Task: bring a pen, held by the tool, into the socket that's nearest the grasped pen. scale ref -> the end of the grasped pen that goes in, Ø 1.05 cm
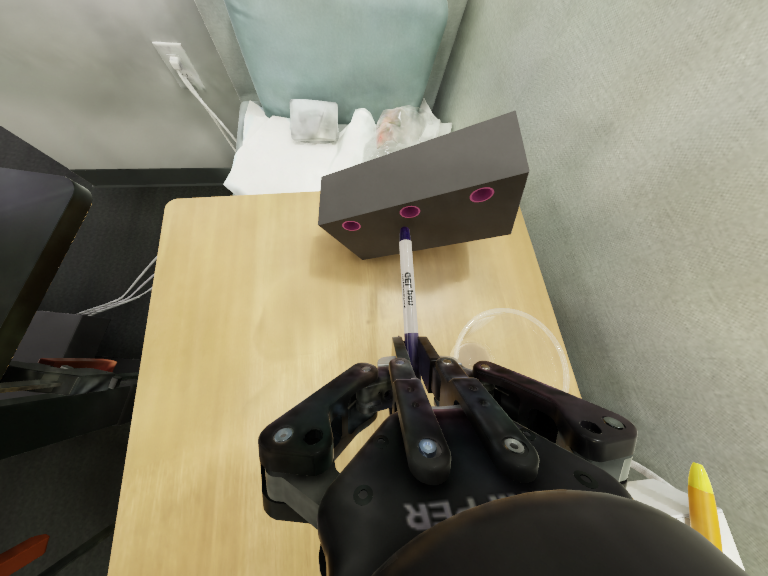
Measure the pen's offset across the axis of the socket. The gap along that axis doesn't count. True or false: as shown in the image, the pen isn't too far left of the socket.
False
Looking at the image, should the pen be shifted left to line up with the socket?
No
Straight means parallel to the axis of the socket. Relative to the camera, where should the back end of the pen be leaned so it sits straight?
Away from the camera
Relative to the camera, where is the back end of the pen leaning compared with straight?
Toward the camera
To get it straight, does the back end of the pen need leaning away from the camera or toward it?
Away from the camera
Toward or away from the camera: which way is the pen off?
Away from the camera
